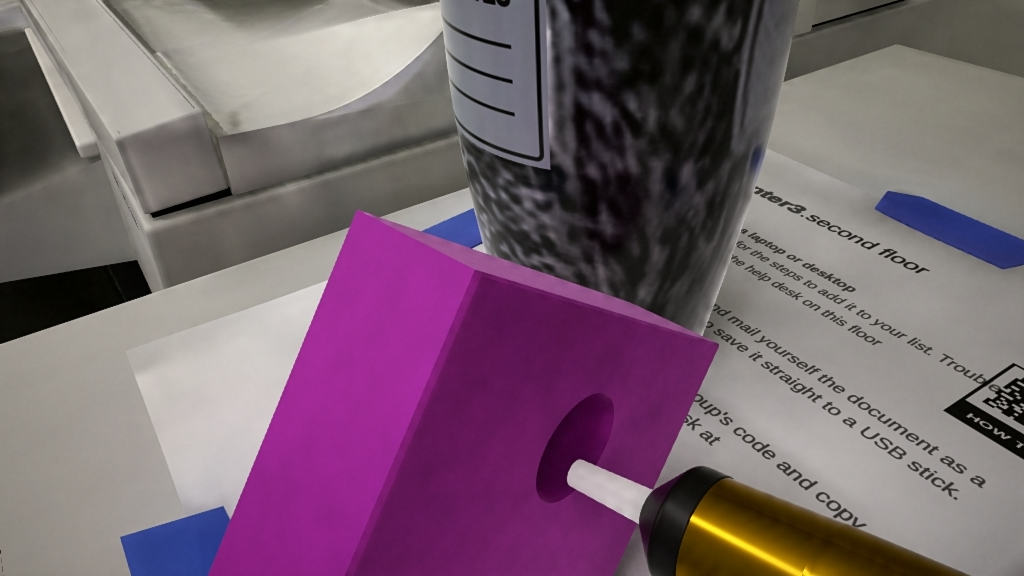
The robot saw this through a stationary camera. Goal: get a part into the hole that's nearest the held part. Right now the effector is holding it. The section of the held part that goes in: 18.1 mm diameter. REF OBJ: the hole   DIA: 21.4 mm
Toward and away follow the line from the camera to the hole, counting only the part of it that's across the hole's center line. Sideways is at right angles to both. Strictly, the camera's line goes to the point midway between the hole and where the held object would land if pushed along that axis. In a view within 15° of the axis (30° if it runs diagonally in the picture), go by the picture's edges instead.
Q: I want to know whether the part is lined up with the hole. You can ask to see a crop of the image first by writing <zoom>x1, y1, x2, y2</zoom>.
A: <zoom>420, 216, 780, 576</zoom>
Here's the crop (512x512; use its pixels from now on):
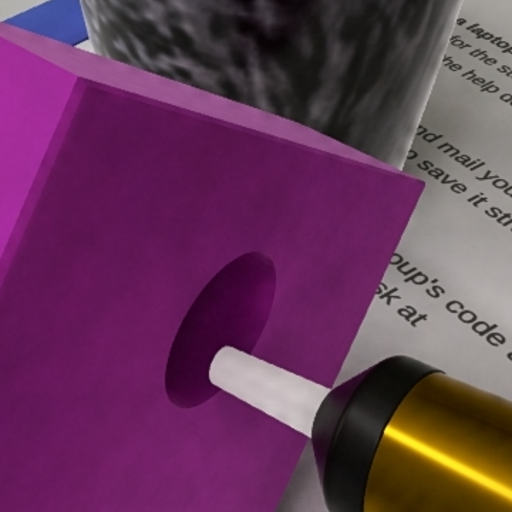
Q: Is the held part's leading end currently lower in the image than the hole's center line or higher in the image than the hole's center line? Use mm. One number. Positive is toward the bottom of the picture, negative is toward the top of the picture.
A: 3.6
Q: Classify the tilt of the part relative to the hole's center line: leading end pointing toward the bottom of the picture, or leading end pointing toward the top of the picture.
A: down
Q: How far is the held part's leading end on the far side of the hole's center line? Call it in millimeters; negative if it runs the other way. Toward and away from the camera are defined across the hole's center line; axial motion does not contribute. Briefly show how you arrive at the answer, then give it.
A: Leading end at (222, 365), hole at (223, 330)
Gap along the axis ≈ 3.1 mm
Pushed straight in, it lands at (202, 352)
Its miss has a component of 6.8 px nearer to the camera
Scale that way ≈ 3.56 px/mm
Offset = 6.8 / 3.56 = 1.9 mm
So: -1.9
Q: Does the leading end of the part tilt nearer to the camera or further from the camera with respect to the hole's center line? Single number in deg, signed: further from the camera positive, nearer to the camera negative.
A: 7
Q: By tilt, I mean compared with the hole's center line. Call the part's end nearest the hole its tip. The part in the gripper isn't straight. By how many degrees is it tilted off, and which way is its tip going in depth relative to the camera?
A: 7°, tip away from the camera
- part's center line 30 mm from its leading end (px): (455, 479)
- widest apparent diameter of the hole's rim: 176 px
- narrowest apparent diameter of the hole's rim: 75 px
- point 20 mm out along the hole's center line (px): (362, 418)
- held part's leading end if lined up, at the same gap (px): (243, 343)
